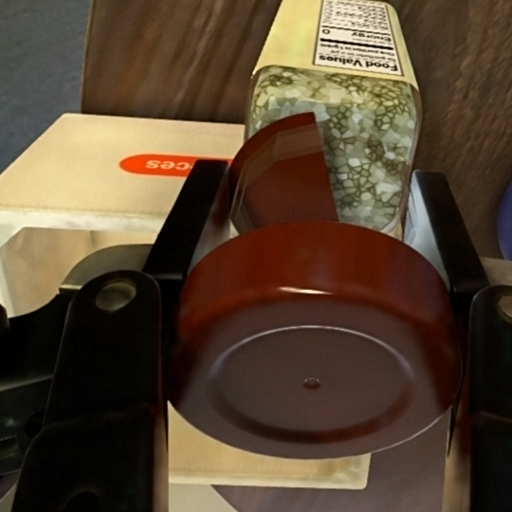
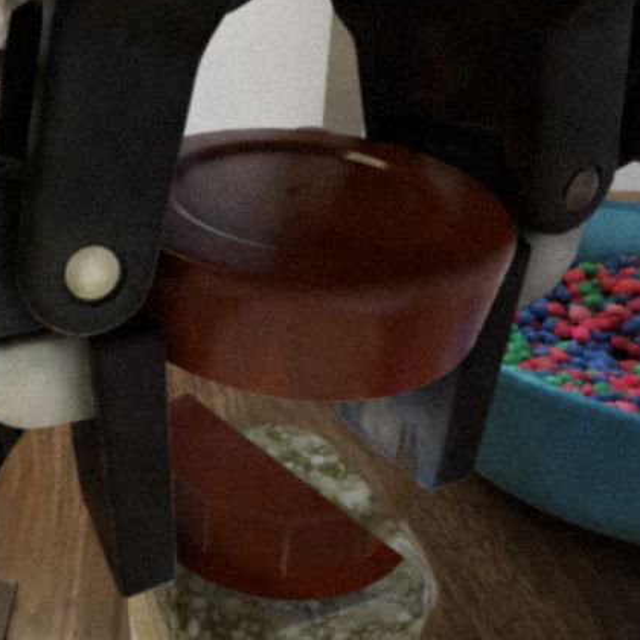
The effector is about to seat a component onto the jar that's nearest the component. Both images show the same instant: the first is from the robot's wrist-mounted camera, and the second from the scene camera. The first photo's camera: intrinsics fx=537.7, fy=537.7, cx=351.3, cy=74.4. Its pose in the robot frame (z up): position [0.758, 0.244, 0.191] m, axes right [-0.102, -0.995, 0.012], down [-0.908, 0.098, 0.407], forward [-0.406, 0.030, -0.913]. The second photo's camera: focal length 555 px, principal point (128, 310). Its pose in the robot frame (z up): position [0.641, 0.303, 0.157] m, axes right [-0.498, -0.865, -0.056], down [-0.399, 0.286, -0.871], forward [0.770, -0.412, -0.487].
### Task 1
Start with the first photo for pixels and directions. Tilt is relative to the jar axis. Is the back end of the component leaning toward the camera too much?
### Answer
No

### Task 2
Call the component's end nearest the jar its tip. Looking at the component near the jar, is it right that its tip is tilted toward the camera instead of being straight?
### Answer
Yes

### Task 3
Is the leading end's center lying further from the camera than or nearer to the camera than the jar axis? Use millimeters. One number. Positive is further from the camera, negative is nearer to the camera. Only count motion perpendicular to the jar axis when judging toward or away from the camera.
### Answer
-0.3

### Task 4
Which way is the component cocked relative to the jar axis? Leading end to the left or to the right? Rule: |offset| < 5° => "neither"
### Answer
neither

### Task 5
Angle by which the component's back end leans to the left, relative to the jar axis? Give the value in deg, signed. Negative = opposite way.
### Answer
-1
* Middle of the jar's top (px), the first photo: (322, 227)
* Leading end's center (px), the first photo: (315, 315)
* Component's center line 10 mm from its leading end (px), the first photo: (312, 375)
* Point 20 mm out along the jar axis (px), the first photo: (318, 305)
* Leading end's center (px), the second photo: (279, 277)
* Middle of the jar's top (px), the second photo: (271, 416)
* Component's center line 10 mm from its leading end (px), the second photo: (293, 203)
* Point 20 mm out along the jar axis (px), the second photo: (282, 294)
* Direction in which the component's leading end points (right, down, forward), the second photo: [0.00, 0.82, 0.58]
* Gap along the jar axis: 22.4 mm
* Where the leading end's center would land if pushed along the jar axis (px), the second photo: (267, 416)
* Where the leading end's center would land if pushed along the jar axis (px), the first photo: (320, 225)

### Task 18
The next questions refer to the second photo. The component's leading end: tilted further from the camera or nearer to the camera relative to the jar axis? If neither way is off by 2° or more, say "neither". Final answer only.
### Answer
Further

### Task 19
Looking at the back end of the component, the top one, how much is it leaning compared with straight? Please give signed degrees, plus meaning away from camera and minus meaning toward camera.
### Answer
-5°
